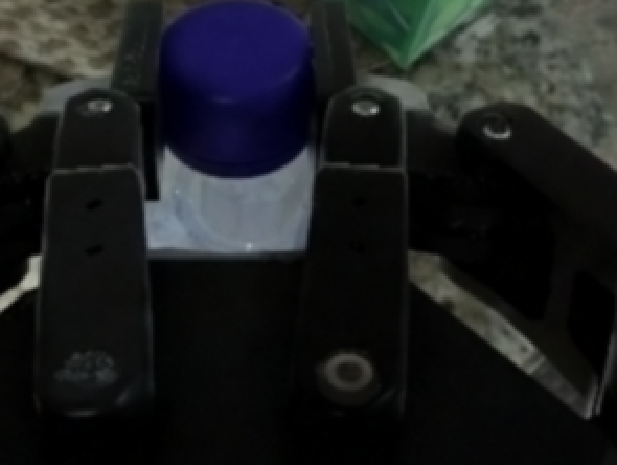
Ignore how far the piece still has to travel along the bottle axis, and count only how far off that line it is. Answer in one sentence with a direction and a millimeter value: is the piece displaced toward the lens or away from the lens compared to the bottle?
It is displaced 1 mm away from the lens.

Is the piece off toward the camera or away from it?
away

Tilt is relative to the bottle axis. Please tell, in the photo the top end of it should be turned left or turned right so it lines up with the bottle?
right

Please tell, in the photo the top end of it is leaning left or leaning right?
left

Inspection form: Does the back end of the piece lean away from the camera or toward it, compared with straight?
The back end leans 16.7° away from the camera.

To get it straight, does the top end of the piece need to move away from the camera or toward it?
Toward

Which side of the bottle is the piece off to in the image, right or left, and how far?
Left, 4 mm

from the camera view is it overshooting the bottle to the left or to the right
to the left
